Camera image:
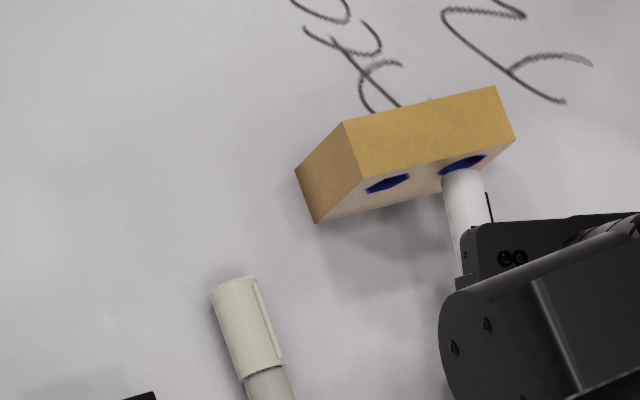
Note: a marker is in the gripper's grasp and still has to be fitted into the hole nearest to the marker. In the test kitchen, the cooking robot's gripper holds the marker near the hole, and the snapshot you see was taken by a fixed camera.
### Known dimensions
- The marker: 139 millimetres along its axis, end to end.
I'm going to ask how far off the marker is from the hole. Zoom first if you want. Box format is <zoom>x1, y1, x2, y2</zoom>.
<zoom>410, 140, 510, 240</zoom>
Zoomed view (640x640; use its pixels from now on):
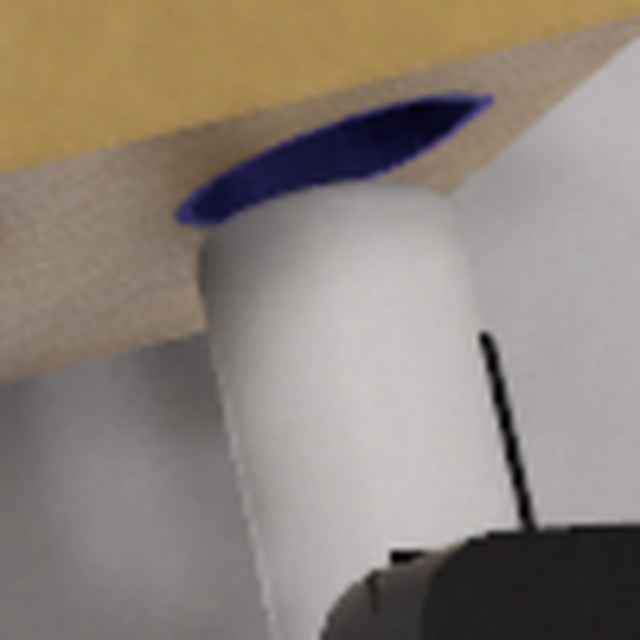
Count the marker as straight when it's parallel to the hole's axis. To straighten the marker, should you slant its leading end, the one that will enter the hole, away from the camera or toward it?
toward
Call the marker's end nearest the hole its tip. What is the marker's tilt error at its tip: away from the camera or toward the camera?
The tip is off by 6° away from the camera.
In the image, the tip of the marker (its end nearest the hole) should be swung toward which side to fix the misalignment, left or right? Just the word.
left
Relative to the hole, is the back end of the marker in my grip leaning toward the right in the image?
No
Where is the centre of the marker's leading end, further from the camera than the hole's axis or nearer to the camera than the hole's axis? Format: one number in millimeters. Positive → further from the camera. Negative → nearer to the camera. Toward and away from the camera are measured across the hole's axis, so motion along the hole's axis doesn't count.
2.8
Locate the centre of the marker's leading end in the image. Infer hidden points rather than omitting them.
(320, 219)
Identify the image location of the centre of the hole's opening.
(334, 158)
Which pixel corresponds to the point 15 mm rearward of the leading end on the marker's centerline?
(368, 439)
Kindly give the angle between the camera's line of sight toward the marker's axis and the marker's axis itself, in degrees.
72°
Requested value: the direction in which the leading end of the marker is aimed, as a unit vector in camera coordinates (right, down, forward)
[-0.18, -0.93, 0.31]
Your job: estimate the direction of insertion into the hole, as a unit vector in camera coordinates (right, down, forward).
[-0.34, -0.92, 0.22]
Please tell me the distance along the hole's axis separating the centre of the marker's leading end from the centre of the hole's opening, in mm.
2.8 mm
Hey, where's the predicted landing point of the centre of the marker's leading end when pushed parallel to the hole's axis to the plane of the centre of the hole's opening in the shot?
(304, 179)
